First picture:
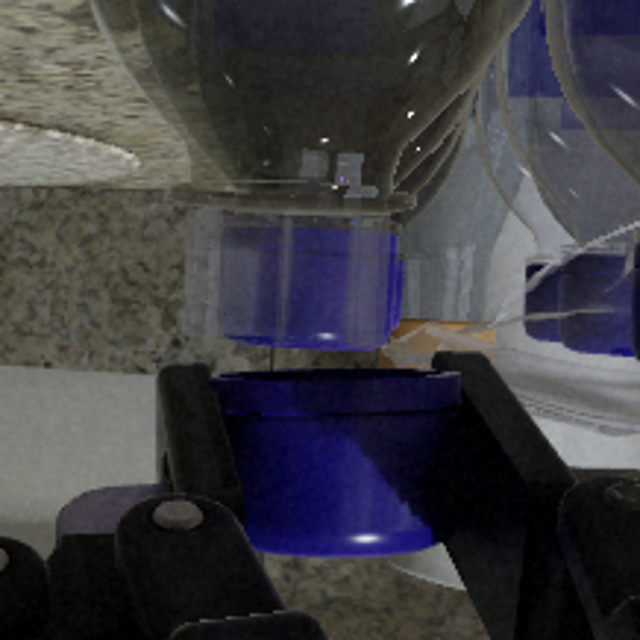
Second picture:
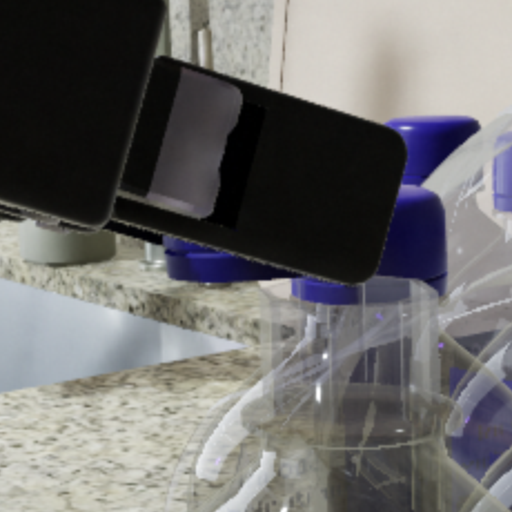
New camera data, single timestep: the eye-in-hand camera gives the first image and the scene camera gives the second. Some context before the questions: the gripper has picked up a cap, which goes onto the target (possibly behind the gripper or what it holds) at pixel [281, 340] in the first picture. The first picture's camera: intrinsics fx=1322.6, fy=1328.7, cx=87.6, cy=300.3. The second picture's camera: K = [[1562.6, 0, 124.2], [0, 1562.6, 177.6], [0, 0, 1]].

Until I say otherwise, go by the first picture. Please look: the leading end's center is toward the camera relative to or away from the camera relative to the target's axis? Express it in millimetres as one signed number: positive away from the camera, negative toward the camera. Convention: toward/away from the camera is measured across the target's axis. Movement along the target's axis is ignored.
-8.4

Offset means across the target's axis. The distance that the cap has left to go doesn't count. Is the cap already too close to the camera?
Yes

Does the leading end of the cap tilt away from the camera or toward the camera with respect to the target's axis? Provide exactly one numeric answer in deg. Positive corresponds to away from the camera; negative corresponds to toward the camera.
0.7

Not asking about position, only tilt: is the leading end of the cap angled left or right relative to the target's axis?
left

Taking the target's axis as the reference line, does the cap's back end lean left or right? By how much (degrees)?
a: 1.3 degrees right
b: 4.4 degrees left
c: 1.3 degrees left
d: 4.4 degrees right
d
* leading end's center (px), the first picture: (329, 374)
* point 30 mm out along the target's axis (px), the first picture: (269, 573)
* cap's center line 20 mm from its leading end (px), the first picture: (333, 539)
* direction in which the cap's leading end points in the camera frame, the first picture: [-0.02, -1.00, 0.01]
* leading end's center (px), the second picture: (273, 267)
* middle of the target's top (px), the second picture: (346, 290)
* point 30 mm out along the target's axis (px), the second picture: (340, 80)
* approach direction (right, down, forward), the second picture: [0.04, 0.99, 0.11]
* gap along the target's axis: 3.5 mm
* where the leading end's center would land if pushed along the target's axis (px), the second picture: (274, 291)
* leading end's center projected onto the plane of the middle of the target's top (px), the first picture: (331, 345)
